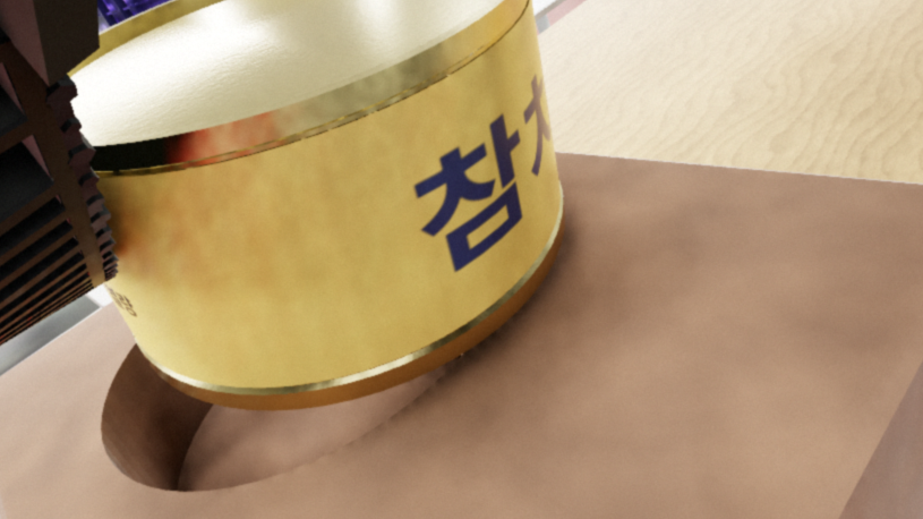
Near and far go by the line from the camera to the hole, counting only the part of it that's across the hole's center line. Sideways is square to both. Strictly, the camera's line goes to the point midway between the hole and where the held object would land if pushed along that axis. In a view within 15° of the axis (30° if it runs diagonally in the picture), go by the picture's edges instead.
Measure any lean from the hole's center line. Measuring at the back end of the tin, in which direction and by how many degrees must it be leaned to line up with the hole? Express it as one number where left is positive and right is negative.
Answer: +5.4°
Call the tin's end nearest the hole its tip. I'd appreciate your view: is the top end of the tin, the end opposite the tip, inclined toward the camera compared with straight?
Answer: Yes
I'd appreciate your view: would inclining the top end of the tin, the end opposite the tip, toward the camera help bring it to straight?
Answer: No
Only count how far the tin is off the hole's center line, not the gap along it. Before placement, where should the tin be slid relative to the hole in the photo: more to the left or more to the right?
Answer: It should be slid more to the left.
